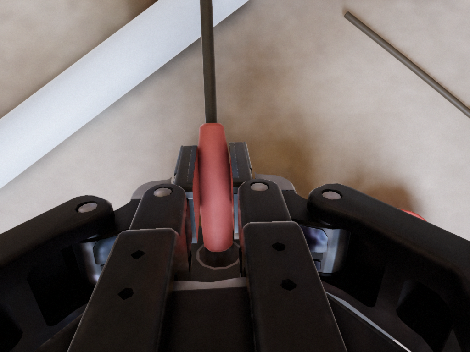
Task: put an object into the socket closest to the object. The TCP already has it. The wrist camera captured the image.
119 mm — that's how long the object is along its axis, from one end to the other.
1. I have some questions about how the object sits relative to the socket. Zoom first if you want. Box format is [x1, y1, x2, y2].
[140, 140, 300, 300]
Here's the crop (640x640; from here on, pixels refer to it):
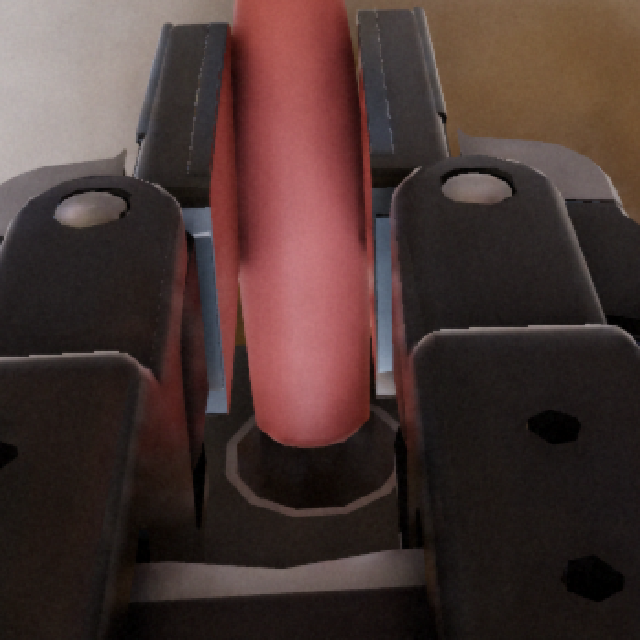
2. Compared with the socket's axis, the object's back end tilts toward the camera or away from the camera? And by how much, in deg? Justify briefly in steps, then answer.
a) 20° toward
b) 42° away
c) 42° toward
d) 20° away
If it were straight, the object would be seen about 52° from end-on
It's seen about 72° from end-on
Its back end leans 72 - 52 = 20° away from the camera, so its leading end points toward the camera
So: d
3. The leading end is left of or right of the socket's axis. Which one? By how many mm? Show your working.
Leading end at (313, 434), socket at (318, 452)
Gap along the axis ≈ 2.8 mm
Pushed straight in, it lands at (314, 456)
Its miss has a component of 3.5 px left
Scale that way ≈ 9.55 px/mm
Offset = 3.5 / 9.55 = 0.4 mm
So: Left, 0.4 mm
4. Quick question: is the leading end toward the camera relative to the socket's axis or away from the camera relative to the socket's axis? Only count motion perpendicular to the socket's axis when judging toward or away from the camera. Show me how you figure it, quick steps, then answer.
Leading end at (313, 434), socket at (318, 452)
Gap along the axis ≈ 2.8 mm
Pushed straight in, it lands at (314, 456)
Its miss has a component of 3.8 px toward the camera
Scale that way ≈ 6.09 px/mm
Offset = 3.8 / 6.09 = 0.6 mm
So: Toward
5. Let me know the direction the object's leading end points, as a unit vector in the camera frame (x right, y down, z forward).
[0.04, 0.99, 0.09]
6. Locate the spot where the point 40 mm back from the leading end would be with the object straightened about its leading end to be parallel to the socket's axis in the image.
(292, 77)
